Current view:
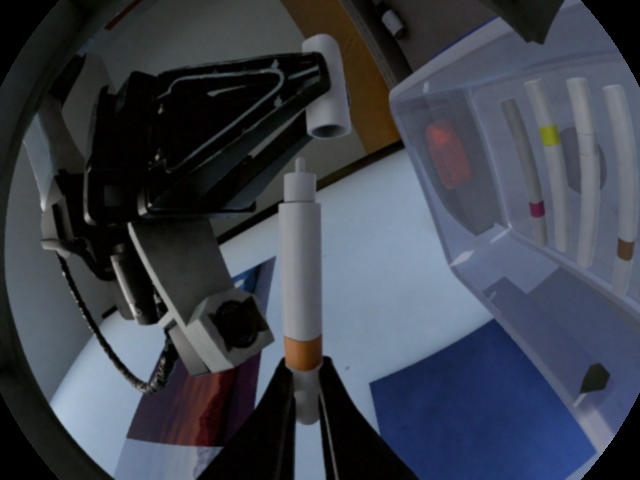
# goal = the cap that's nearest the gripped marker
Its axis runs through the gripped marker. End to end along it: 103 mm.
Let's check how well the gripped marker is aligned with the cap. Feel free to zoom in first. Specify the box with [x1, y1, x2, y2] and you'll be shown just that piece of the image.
[200, 80, 400, 280]
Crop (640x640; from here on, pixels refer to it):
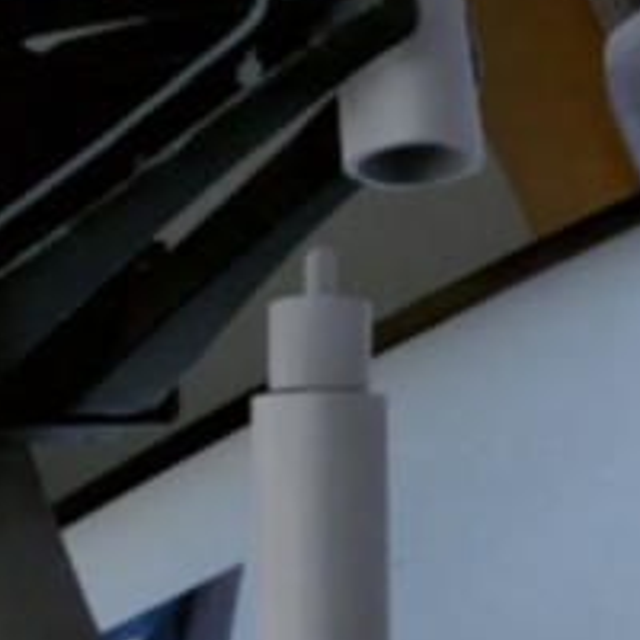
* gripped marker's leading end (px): (320, 246)
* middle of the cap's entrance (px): (414, 165)
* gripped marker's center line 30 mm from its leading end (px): (322, 537)
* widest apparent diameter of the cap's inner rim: 114 px
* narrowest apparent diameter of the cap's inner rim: 40 px
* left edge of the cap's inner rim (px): (356, 169)
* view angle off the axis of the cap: 69°
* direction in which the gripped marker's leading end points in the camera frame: [-0.01, -1.00, -0.08]
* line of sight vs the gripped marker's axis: 75°
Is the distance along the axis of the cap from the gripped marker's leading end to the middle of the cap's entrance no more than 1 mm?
no
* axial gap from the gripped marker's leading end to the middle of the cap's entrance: 6 mm
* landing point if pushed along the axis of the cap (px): (316, 194)
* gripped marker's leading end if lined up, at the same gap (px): (419, 221)
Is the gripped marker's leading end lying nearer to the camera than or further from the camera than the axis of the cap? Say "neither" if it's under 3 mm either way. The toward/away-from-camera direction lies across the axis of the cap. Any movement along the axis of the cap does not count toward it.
further
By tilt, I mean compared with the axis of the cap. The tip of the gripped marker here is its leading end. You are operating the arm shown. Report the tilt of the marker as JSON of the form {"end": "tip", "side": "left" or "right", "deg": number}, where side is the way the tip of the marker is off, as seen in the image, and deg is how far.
{"end": "tip", "side": "right", "deg": 4}
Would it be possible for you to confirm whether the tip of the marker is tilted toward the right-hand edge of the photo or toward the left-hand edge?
It is tilted toward the right-hand edge.
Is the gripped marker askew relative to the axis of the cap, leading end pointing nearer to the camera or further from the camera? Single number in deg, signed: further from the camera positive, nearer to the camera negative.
0
